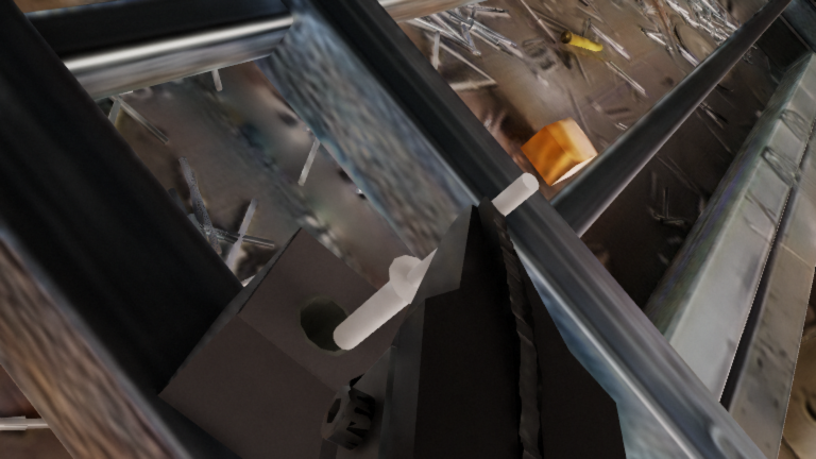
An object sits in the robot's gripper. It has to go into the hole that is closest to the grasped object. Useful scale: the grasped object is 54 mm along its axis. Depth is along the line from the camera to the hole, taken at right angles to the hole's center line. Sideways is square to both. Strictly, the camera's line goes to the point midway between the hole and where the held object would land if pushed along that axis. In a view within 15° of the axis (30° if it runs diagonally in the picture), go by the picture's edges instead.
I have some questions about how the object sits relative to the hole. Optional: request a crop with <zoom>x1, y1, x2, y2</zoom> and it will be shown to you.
<zoom>260, 229, 490, 459</zoom>
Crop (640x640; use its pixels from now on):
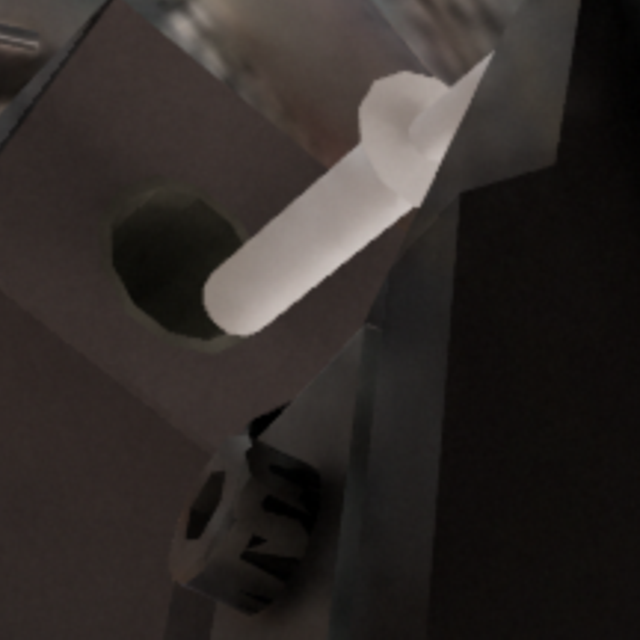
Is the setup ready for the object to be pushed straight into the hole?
Not yet. Tilt the object's back end 8° away from the camera, pivoting on its leading end. Shift the object 4.1 mm up in the image. Then guide it straight in.
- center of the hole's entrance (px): (184, 262)
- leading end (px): (236, 301)
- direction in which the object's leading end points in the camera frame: [-0.51, 0.48, 0.71]
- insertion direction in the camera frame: [-0.59, 0.53, 0.61]
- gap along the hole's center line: 0.9 mm
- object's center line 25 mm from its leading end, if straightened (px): (466, 109)
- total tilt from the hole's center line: 8°
